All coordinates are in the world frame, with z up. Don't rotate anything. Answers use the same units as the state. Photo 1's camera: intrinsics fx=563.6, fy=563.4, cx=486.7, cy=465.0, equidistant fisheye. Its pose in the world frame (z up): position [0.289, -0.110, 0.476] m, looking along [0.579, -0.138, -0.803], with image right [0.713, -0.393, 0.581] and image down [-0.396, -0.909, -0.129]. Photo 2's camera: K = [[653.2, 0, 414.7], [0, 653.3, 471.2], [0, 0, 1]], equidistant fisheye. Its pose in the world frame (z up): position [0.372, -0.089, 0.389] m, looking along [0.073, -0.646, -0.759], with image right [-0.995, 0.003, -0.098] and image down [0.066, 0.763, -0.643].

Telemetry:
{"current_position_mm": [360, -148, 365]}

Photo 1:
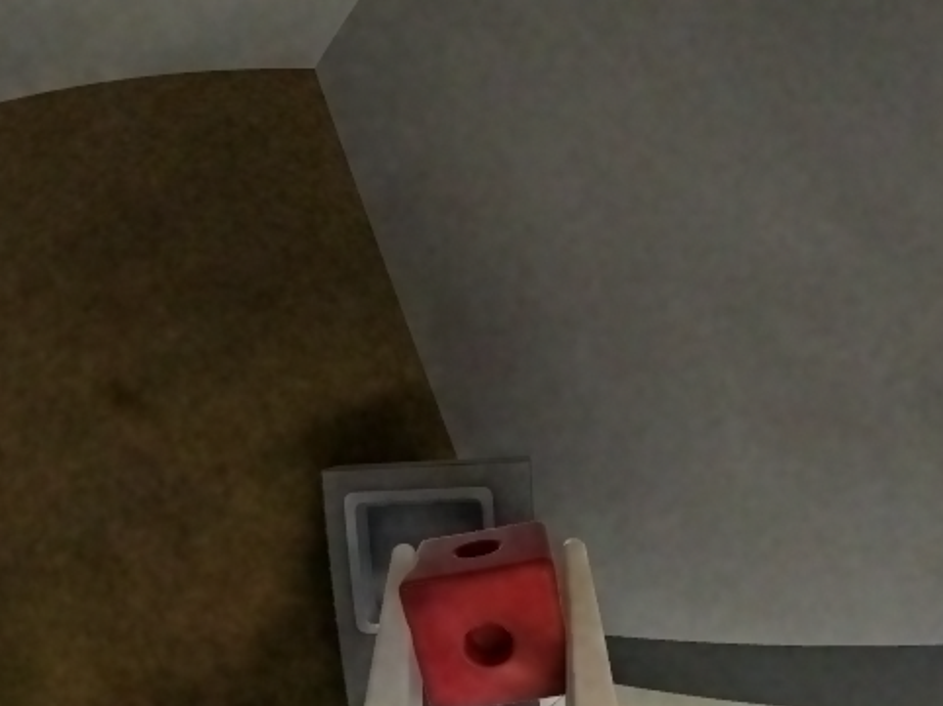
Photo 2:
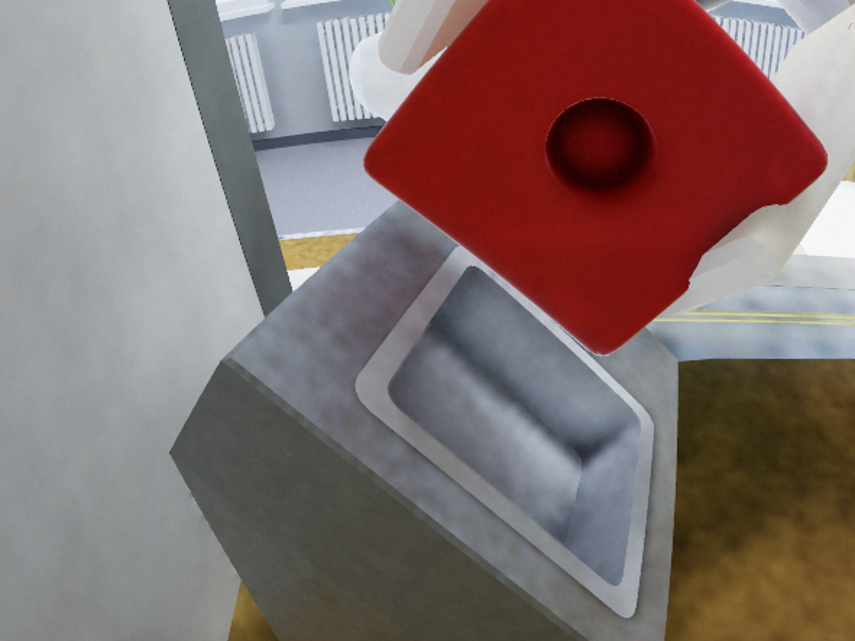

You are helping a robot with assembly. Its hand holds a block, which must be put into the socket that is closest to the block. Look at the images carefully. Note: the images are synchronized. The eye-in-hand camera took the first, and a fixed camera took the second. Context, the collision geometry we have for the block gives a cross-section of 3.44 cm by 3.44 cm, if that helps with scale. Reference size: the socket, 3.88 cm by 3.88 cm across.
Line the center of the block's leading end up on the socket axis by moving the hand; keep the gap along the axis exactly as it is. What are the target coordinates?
[346, -137, 352]
